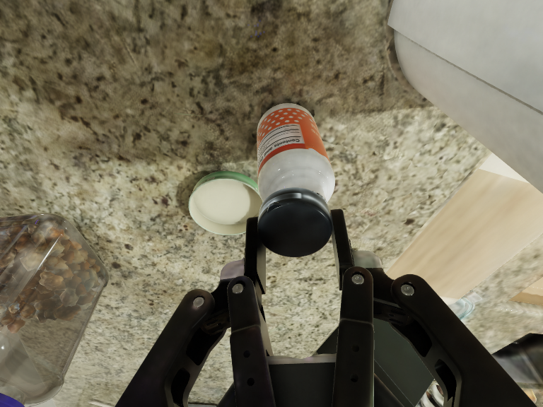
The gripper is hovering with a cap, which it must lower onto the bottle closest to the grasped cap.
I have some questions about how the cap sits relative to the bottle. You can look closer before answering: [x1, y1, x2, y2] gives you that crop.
[230, 160, 360, 290]
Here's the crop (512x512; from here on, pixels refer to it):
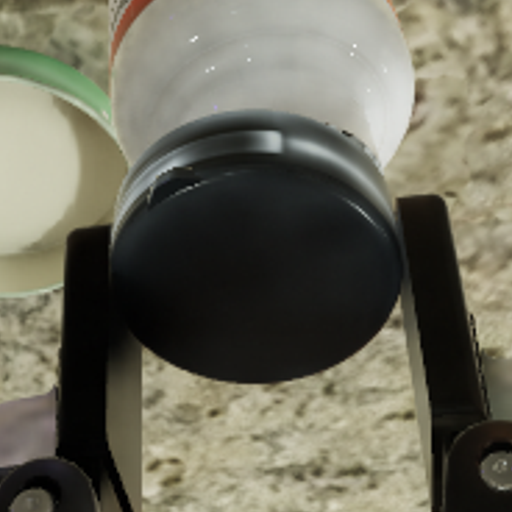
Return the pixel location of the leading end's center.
[252, 222]
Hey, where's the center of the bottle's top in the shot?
[280, 201]
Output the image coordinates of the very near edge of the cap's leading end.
[233, 108]
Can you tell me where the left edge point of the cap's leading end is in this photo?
[117, 238]
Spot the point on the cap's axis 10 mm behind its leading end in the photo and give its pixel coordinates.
[254, 268]
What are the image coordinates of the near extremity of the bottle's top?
[267, 119]
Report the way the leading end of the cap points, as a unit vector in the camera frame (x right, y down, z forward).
[0.04, -0.60, 0.80]
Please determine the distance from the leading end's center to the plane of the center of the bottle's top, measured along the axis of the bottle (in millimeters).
5.8
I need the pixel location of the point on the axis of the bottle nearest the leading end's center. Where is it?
[285, 228]
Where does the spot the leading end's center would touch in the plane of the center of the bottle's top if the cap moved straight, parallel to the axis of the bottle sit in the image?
[248, 196]
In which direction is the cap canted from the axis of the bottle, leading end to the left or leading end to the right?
Right
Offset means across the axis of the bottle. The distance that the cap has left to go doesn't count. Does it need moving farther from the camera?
Yes.
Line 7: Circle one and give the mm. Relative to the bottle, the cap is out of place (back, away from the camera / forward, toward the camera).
Forward, toward the camera, 2.2 mm
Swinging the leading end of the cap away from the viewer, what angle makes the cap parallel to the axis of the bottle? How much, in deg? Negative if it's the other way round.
-4.7
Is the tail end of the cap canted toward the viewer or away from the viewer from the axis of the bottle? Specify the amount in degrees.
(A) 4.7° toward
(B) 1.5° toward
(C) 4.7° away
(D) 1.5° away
A
